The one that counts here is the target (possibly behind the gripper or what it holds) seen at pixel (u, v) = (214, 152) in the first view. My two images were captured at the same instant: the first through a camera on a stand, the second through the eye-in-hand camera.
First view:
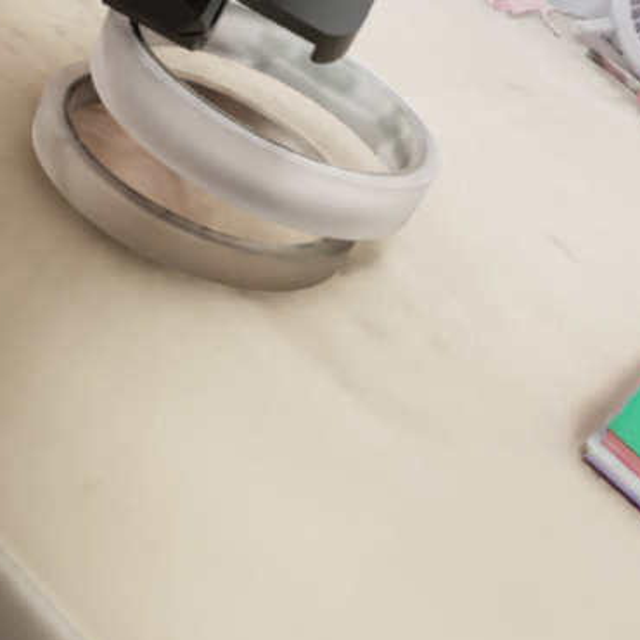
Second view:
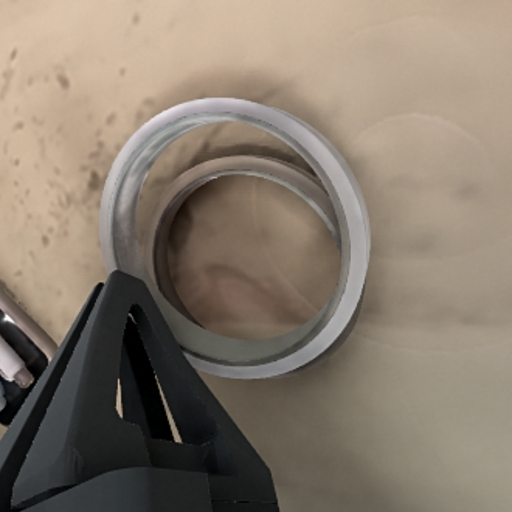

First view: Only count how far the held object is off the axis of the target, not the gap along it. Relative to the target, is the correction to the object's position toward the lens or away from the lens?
Toward the lens
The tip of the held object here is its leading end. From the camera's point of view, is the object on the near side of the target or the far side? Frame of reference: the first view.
The far side.
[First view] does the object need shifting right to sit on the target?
no
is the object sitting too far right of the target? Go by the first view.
yes
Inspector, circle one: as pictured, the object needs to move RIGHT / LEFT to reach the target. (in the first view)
Left
